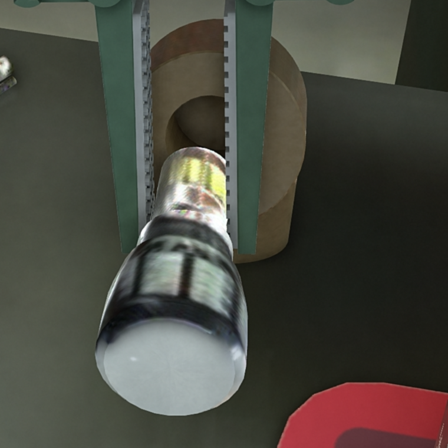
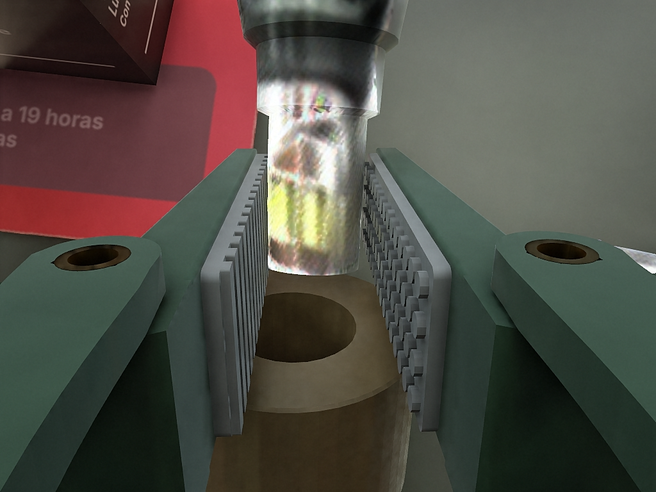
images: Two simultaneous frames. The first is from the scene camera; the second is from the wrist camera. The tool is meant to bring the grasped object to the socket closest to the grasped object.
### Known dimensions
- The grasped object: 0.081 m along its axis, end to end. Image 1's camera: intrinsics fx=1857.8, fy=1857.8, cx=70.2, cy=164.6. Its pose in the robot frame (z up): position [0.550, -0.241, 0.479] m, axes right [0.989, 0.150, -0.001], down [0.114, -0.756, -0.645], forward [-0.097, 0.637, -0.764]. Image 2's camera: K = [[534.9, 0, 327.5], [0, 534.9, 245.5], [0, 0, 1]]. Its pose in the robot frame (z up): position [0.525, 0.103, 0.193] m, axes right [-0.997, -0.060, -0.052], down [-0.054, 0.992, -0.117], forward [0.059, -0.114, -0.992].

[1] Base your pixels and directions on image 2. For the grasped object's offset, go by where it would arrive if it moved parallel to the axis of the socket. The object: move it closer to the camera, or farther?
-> Closer
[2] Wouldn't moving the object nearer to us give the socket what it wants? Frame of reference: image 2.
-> Yes
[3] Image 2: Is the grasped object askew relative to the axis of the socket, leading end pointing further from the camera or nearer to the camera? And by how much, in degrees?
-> 17° nearer
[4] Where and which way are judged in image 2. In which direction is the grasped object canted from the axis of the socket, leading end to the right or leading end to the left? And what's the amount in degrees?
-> 2° left
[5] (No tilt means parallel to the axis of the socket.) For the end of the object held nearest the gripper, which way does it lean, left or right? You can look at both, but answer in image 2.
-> right
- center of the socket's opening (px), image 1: (211, 140)
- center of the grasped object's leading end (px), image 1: (196, 176)
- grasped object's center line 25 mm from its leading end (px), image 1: (188, 230)
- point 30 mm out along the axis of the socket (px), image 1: (205, 175)
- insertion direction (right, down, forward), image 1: [0.13, -0.32, 0.94]
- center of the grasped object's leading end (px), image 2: (311, 266)
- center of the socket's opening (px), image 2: (293, 323)
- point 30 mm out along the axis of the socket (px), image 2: (293, 187)
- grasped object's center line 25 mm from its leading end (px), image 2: (316, 149)
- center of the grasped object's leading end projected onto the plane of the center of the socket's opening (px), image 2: (310, 305)
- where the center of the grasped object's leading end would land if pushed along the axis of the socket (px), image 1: (198, 165)
